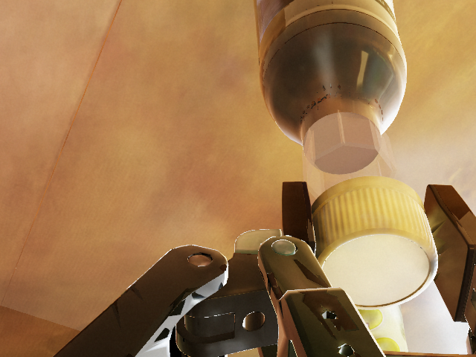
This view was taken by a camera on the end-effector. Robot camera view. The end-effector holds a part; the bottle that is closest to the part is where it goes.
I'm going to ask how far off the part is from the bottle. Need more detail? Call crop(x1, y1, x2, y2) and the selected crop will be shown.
crop(226, 80, 476, 330)
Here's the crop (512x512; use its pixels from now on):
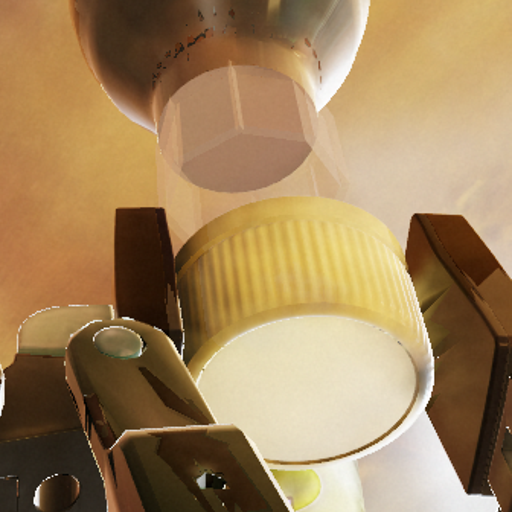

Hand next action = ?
Shift the part 2 mm left and 3 mm to the near side. Then slide it straight on.

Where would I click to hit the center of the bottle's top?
(252, 200)

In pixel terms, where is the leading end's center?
(284, 287)

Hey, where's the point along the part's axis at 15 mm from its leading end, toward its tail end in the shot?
(299, 368)

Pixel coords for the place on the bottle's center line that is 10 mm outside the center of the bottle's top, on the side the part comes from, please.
(259, 246)

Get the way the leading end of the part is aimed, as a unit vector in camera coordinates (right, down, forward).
[0.04, -0.64, 0.77]

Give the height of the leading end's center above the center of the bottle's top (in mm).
15

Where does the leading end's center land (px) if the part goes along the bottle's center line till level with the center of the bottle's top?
(271, 215)
